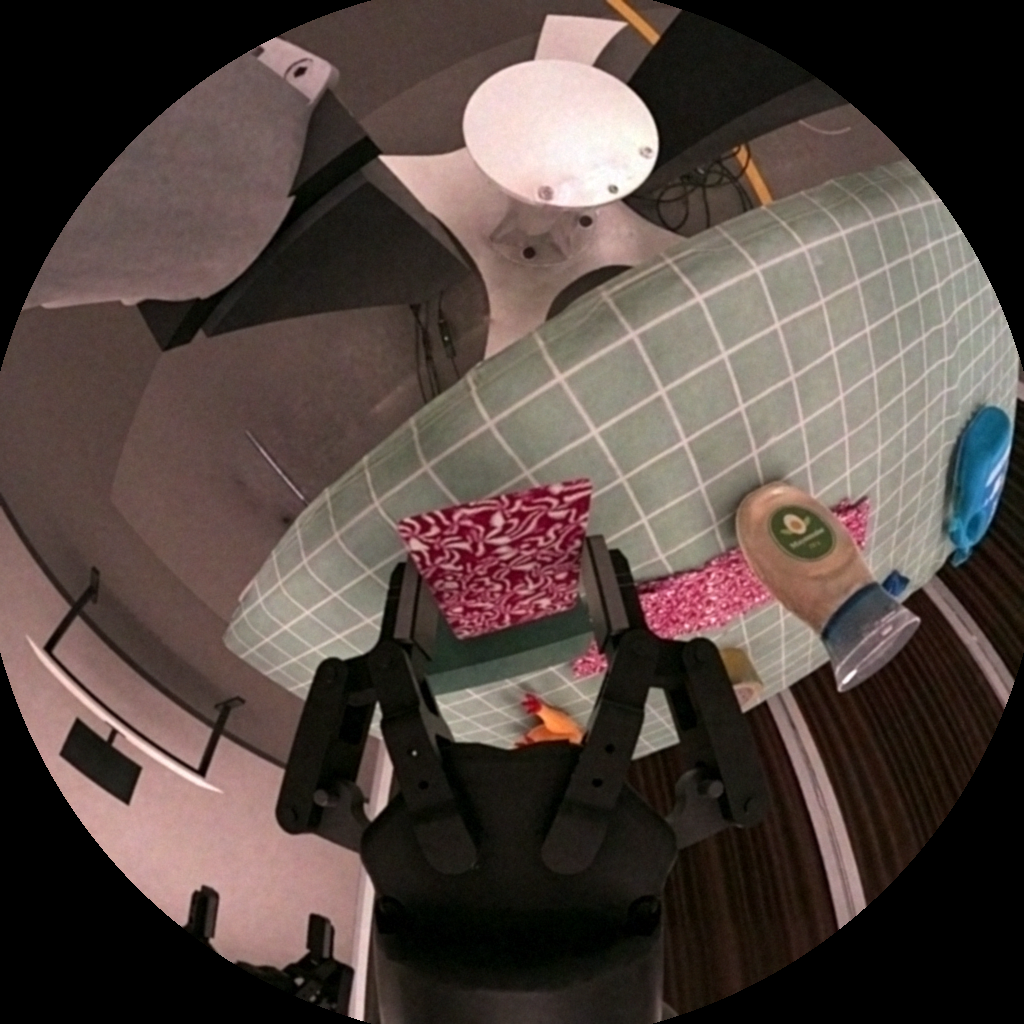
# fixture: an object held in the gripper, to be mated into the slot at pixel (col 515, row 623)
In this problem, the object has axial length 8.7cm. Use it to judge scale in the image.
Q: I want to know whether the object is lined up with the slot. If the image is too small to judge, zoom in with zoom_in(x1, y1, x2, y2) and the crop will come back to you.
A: zoom_in(340, 430, 680, 770)
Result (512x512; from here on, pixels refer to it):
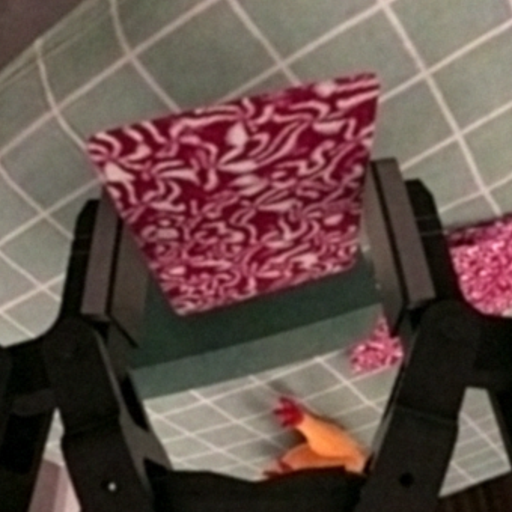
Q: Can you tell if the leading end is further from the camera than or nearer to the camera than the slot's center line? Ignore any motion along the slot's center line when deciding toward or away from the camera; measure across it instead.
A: nearer
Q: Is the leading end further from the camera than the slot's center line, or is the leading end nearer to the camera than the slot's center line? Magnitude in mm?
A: nearer, 16.3 mm
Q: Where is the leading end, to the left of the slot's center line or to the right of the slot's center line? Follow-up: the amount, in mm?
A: right, 0.7 mm
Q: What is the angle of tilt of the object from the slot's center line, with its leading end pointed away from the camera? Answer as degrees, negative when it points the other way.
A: 1
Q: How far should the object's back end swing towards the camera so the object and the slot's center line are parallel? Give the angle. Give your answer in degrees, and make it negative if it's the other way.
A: -1
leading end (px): (267, 292)
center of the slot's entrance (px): (264, 291)
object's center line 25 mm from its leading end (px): (260, 256)
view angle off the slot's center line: 25°
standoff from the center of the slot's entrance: 34.6 mm
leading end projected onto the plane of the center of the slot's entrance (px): (272, 330)
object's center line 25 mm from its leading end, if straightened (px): (261, 254)
